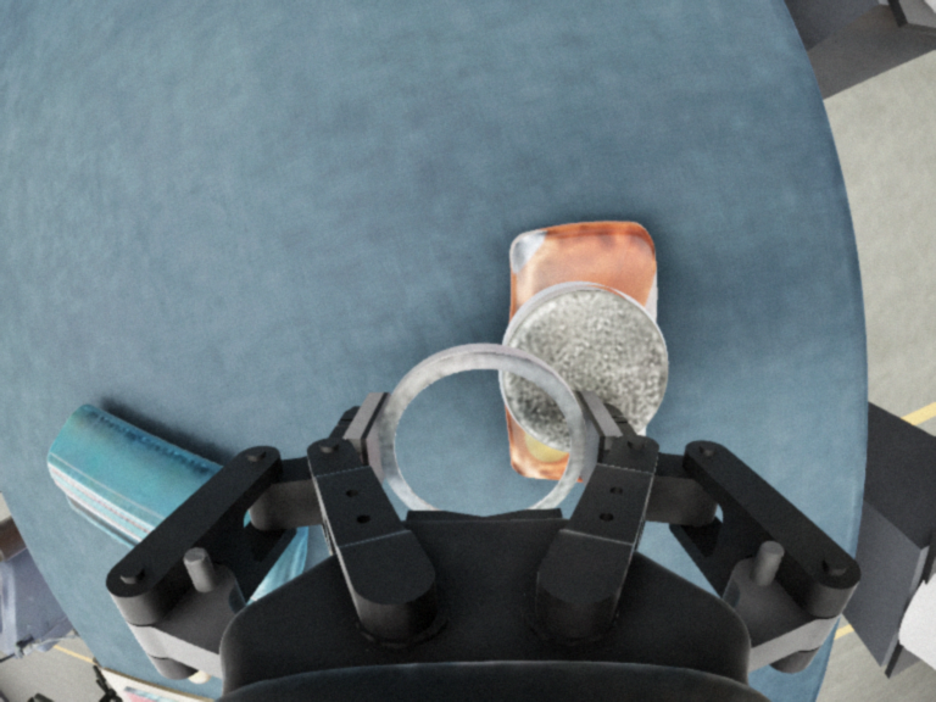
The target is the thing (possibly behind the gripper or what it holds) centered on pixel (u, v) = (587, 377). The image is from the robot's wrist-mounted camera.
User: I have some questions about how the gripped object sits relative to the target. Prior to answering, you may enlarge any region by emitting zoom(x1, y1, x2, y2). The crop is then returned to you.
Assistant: zoom(200, 90, 770, 660)
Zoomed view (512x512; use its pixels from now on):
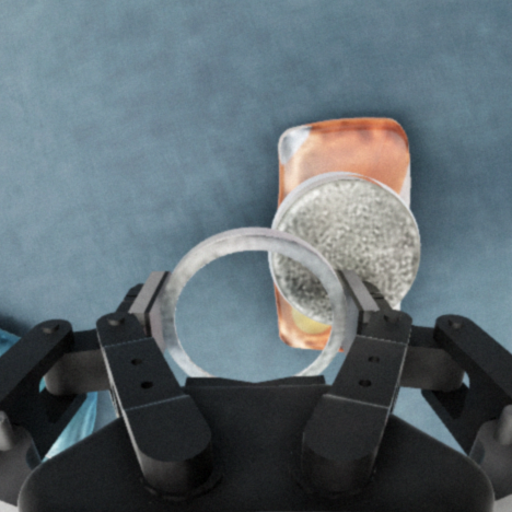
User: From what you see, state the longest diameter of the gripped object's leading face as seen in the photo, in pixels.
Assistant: 179
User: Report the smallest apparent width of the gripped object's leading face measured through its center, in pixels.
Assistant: 158
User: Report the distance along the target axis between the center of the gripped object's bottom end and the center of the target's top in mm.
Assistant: 13.6 mm
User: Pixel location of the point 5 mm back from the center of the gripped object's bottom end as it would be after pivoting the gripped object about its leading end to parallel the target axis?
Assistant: [252, 320]
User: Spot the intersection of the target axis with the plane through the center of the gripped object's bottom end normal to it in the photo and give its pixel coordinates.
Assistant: [353, 268]
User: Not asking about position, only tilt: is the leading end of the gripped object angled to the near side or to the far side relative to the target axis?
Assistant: Near side
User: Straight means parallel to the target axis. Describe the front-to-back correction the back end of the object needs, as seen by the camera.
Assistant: Leaning toward the camera
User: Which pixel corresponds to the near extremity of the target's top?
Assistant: [341, 180]
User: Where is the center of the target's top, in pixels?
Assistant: [348, 257]
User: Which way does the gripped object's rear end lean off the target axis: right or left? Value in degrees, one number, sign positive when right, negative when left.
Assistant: 4.5
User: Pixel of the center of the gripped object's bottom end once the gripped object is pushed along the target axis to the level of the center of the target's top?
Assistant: [256, 300]
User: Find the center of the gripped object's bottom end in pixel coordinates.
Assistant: [253, 314]
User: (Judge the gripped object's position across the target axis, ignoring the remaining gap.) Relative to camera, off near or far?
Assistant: Far
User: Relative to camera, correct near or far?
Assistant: Near
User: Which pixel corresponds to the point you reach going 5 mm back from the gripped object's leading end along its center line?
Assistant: [253, 321]
